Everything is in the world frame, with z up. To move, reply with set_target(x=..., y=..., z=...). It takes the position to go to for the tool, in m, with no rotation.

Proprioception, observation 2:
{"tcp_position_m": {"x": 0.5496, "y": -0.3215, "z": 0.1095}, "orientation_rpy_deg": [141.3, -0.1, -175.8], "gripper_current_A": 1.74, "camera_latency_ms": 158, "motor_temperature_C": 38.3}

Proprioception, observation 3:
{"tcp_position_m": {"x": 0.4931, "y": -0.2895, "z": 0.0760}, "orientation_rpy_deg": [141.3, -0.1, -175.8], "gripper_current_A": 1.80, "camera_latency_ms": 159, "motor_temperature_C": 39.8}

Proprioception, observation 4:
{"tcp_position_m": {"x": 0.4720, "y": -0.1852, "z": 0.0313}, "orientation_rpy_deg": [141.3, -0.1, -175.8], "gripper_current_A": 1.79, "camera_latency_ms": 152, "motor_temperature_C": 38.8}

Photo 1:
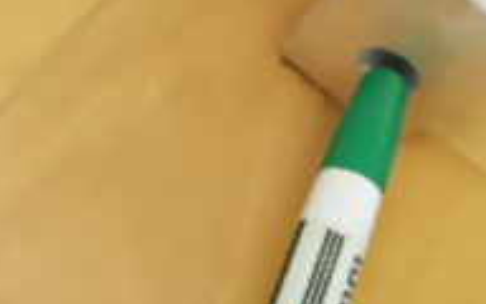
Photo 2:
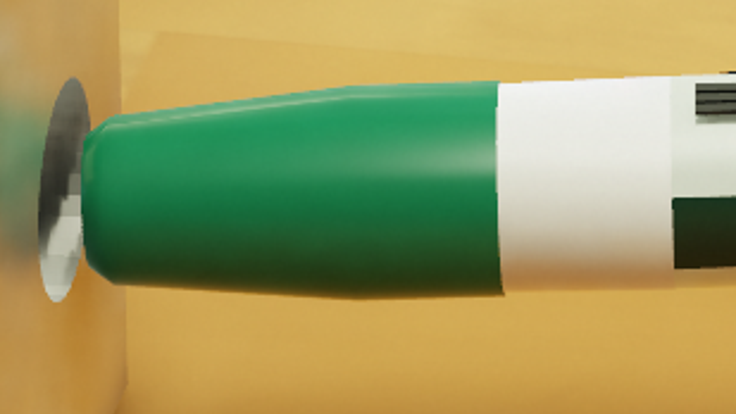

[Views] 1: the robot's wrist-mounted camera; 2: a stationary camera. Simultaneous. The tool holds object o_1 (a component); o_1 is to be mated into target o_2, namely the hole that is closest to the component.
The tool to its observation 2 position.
set_target(x=0.5496, y=-0.3215, z=0.1095)
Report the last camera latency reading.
152 ms
